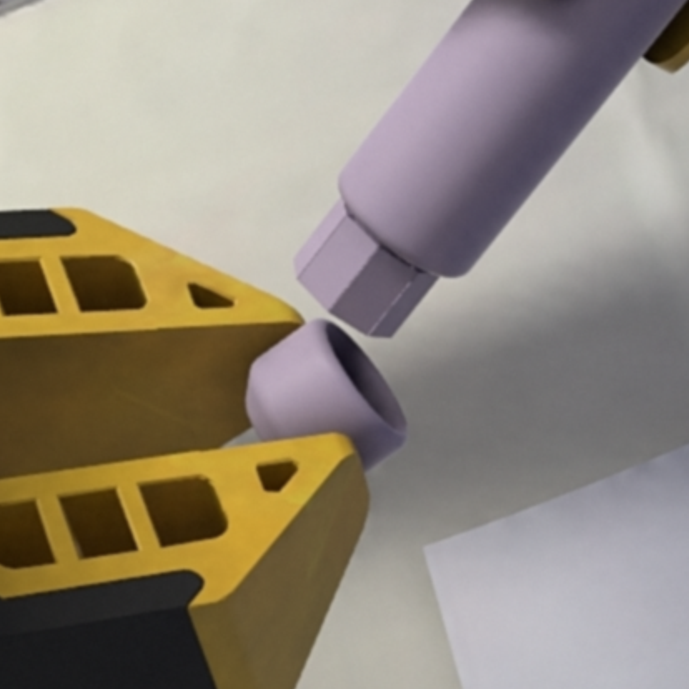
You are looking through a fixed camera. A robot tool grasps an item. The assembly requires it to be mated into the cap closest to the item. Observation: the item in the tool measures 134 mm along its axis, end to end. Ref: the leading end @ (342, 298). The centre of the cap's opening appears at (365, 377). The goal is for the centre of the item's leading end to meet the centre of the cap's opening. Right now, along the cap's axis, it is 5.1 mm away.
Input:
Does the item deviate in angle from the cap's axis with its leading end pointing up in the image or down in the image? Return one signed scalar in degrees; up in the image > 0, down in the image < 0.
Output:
-15
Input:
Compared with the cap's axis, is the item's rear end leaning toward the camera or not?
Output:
Yes
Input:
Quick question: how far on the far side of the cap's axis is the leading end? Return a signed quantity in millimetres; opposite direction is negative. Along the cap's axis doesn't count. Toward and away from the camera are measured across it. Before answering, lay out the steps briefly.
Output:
Leading end at (342, 298), cap at (365, 377)
Gap along the axis ≈ 5.1 mm
Pushed straight in, it lands at (311, 320)
Its miss has a component of 10.9 px toward the camera
Scale that way ≈ 1.58 px/mm
Offset = 10.9 / 1.58 = 6.9 mm
Answer: -6.9
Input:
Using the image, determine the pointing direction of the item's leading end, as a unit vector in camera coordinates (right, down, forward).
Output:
[-0.58, 0.73, 0.36]
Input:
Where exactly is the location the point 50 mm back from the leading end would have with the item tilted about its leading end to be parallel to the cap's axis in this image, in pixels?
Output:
(649, 78)
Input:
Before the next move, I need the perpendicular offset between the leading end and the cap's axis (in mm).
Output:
12.7 mm
